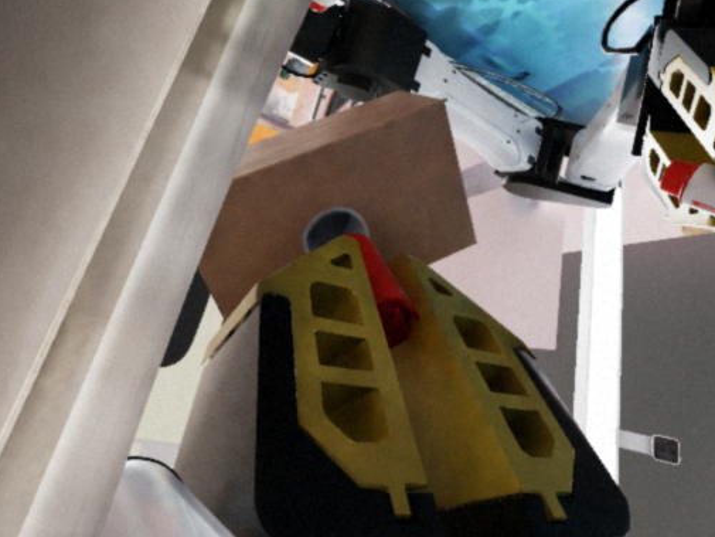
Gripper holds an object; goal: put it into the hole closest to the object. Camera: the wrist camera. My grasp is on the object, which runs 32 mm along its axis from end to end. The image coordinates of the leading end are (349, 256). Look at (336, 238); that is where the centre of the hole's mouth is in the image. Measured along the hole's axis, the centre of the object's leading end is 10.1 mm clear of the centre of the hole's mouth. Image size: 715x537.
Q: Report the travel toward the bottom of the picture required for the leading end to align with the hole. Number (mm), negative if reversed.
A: -1.8
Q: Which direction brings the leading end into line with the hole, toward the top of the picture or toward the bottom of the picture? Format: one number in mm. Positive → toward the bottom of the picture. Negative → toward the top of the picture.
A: -1.8
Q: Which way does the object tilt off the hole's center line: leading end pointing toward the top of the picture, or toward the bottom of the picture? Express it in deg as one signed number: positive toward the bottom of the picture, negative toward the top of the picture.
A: -5
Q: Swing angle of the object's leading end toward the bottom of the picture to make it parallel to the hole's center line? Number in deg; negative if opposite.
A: 5
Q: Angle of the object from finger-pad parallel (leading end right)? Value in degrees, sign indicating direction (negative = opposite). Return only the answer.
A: 1
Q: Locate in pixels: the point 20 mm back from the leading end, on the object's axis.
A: (369, 295)
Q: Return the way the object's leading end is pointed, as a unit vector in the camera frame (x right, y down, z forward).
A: [-0.30, -0.38, 0.88]
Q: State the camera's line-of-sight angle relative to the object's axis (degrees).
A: 33
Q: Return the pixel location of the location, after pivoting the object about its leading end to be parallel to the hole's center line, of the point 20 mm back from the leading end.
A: (370, 289)
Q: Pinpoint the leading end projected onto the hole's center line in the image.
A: (344, 251)
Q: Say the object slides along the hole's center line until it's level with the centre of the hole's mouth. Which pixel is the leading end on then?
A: (341, 243)
